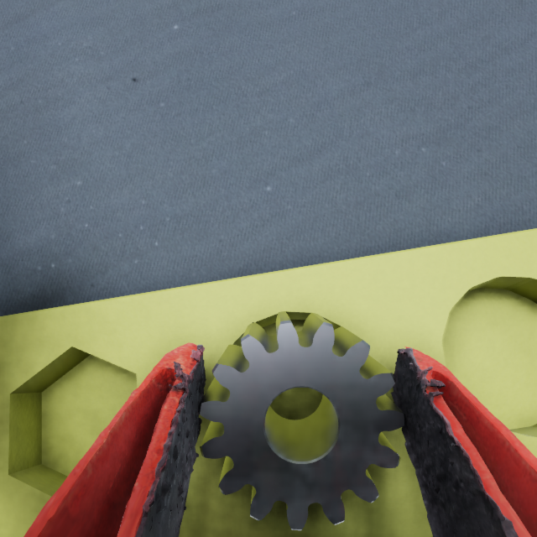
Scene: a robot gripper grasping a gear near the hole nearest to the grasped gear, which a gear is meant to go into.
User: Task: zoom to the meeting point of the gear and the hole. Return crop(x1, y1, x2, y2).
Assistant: crop(160, 230, 430, 500)
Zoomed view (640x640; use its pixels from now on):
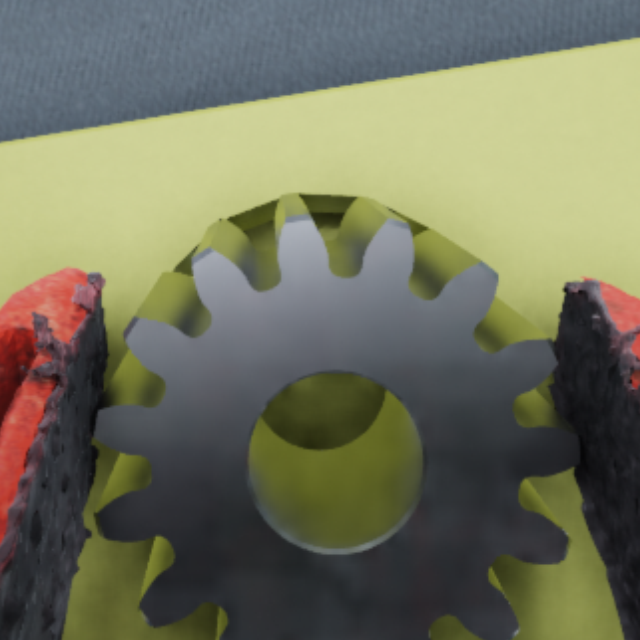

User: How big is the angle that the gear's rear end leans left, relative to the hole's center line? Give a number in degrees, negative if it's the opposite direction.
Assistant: -3

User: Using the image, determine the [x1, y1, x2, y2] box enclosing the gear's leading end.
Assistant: [129, 193, 506, 573]

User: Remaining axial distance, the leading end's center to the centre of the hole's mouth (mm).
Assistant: Hard to tell when looking along the axis: roughly 0 to 8 mm. A look from the side would help.

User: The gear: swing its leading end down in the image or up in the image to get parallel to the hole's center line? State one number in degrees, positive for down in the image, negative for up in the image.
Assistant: 14

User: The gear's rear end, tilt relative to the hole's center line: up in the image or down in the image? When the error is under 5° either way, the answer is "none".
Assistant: Down

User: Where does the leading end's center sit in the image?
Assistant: [318, 381]

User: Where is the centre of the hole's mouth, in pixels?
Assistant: [321, 375]

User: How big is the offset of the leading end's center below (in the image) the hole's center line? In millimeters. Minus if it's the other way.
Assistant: 1

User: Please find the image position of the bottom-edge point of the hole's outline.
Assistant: [325, 577]

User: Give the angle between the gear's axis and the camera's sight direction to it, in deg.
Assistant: 15

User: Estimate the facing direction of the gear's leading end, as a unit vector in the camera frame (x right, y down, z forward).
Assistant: [0.01, 0.03, 1.00]

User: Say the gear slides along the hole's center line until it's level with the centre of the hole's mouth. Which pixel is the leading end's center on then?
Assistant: [319, 380]

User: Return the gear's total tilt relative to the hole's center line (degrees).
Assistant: 14
